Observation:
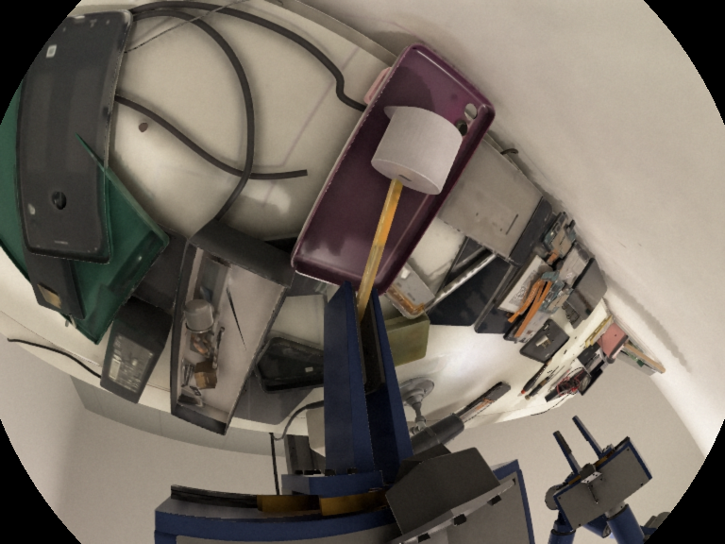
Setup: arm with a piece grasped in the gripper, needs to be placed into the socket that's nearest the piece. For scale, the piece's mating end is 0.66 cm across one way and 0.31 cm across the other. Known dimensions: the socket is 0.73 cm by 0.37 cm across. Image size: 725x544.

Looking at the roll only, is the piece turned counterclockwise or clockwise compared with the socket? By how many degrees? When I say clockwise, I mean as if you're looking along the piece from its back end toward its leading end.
Hard to tell from this view: probably between 37 deg clockwise and 1 deg clockwise. A closer look or another angle would help.

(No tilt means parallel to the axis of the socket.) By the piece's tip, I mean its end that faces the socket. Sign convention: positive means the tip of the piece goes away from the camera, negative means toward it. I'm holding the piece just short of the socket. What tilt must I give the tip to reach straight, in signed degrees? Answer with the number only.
-7

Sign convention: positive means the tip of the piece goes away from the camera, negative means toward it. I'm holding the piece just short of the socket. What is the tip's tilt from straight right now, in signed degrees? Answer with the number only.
7

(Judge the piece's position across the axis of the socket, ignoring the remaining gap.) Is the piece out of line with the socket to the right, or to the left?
left

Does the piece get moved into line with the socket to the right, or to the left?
right

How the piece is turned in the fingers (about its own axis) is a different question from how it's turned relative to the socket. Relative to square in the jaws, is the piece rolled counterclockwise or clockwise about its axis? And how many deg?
Unclear from this view: somewhere between 23 deg clockwise and 14 deg counterclockwise. I'd look again from closer, or from another side.

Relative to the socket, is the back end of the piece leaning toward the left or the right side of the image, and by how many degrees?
Toward the right side, 7 degrees

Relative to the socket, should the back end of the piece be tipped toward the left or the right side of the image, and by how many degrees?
Toward the left side, 7 degrees

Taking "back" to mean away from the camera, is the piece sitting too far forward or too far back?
too far back

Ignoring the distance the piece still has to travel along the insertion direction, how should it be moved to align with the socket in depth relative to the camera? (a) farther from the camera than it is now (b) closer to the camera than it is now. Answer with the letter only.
b
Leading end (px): (397, 180)
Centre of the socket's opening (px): (405, 178)
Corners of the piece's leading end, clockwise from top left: (391, 177), (395, 177), (403, 183), (399, 183)
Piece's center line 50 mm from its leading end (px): (369, 273)
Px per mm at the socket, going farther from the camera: 0.5
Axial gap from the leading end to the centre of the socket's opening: 2 mm
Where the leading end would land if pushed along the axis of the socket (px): (399, 177)
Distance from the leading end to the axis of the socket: 6 mm
